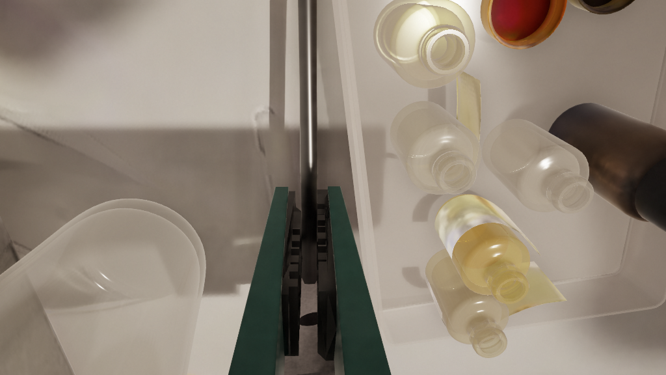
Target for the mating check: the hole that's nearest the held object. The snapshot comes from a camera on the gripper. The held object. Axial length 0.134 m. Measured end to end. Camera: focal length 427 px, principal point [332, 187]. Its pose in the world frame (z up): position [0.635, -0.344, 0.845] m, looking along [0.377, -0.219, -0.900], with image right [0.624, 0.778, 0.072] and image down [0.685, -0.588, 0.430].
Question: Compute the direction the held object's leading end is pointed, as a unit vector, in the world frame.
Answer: [0.76, -0.63, 0.15]
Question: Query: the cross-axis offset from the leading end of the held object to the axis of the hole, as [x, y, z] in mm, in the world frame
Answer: [-0.3, -0.4, 7.7]
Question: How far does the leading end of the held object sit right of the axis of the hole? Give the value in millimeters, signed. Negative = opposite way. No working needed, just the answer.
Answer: 1.2
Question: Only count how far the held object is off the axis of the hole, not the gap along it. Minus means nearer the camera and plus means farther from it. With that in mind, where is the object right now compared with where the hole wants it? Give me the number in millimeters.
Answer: +7.6 mm
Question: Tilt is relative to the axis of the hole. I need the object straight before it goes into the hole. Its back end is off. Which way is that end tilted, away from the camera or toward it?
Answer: Away from the camera.
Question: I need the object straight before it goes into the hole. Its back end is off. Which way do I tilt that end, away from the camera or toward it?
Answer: Toward the camera.
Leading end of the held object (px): [309, 283]
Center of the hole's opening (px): [312, 318]
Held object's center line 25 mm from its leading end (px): [309, 216]
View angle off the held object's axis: 60.3°
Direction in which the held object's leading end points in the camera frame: [-0.01, 0.96, 0.29]
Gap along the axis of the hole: 9.0 mm
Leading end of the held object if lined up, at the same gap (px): [309, 298]
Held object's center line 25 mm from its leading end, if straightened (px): [298, 222]
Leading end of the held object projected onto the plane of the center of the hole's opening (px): [313, 303]
